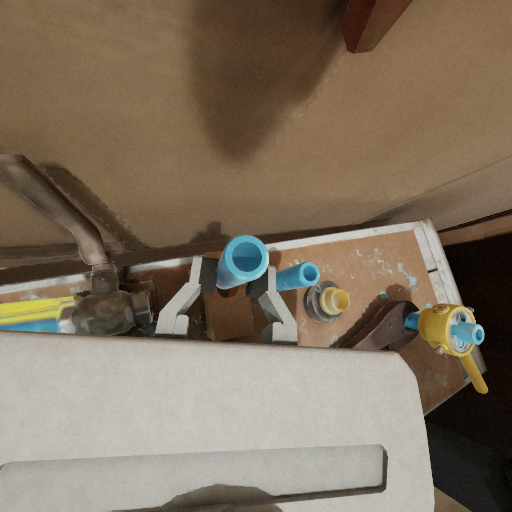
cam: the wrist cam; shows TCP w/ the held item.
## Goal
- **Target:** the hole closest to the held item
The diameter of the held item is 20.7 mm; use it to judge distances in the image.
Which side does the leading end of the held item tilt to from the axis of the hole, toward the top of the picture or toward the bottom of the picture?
Up
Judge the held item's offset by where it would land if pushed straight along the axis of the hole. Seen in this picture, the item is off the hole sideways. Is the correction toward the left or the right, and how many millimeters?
Toward the right, 8.8 mm
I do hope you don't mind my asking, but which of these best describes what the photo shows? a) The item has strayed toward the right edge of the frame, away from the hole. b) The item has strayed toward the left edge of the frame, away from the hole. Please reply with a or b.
b
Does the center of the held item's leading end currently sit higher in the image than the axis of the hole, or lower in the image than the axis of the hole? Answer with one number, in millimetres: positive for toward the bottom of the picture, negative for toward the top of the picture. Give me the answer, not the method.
-5.6
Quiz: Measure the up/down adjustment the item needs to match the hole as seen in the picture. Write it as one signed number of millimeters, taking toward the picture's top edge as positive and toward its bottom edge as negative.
-5.6 mm
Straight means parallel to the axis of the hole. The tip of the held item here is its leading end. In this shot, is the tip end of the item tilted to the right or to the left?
It's tilted to the right.
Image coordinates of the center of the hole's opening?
(227, 286)
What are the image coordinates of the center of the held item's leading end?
(224, 277)
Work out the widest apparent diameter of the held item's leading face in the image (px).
25
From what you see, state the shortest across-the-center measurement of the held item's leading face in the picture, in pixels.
24
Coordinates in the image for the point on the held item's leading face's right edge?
(236, 277)
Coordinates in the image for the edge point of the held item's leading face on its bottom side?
(224, 289)
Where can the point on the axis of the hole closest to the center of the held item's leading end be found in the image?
(234, 284)
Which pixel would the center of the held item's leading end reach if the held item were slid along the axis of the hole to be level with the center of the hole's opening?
(218, 280)
